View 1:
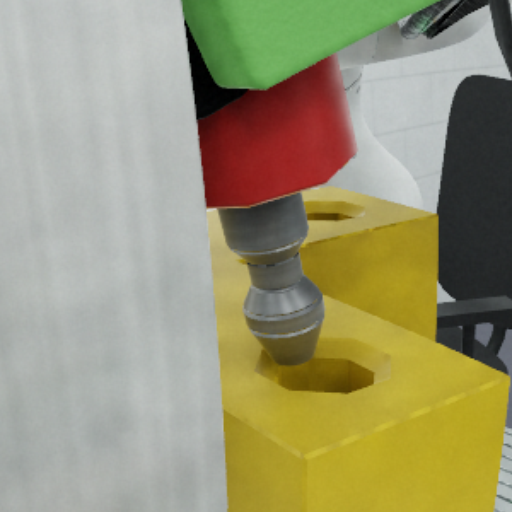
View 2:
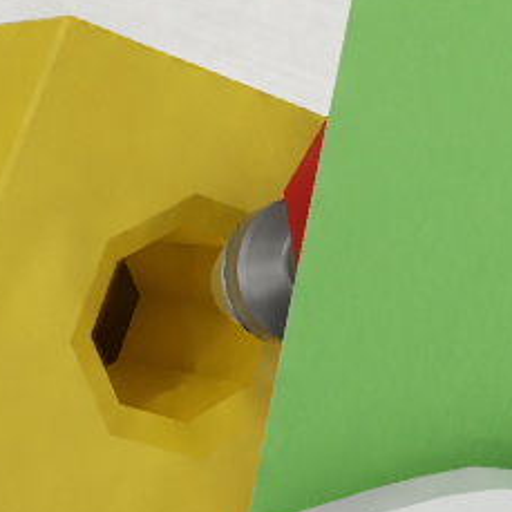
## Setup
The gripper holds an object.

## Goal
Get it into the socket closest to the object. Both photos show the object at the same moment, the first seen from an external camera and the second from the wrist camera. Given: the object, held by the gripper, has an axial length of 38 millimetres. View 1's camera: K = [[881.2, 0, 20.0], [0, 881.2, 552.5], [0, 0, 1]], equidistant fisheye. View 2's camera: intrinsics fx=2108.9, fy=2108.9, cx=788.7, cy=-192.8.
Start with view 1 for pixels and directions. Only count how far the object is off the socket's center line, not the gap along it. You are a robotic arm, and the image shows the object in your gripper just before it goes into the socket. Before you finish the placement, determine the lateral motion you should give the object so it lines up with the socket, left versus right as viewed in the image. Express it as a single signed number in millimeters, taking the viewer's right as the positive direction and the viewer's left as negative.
+2.7 mm

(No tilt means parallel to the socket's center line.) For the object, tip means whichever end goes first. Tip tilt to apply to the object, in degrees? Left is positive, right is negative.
+9°

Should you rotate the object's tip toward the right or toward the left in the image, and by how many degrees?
Toward the left, 9°

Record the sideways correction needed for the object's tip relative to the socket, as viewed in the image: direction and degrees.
Left, 9°

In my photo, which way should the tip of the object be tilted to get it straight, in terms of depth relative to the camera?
Toward the camera

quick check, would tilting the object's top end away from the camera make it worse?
no

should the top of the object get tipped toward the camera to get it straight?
no
